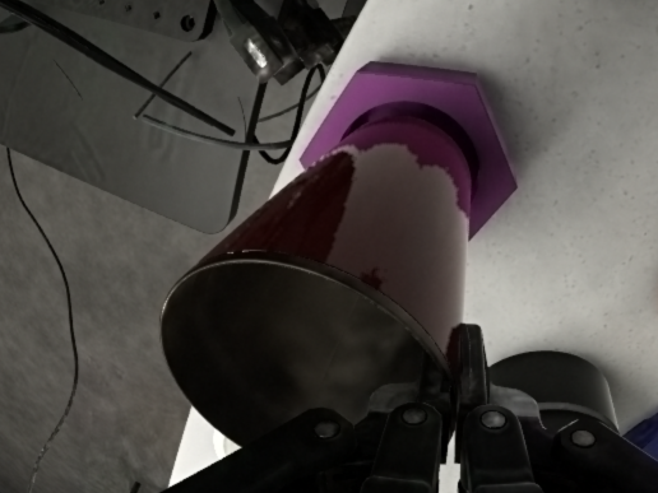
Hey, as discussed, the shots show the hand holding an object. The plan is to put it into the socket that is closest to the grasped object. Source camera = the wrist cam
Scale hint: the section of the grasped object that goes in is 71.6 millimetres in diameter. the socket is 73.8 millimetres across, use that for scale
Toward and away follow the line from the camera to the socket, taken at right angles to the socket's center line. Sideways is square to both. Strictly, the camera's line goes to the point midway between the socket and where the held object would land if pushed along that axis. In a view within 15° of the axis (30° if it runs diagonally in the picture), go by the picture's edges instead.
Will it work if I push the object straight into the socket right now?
No. Swing the object's rear end 3° to the right and 3° toward the viewer, pivoting on its leading end. Move the object 3 mm toward the viewer. Then push it straight in.
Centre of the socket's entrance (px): (406, 172)
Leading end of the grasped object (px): (402, 181)
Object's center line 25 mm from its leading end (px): (390, 203)
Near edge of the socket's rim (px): (432, 106)
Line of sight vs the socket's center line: 22°
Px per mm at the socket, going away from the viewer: 1.8
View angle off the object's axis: 27°
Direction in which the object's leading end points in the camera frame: [0.15, -0.54, 0.83]
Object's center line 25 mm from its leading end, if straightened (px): (394, 201)
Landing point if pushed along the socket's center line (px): (403, 178)
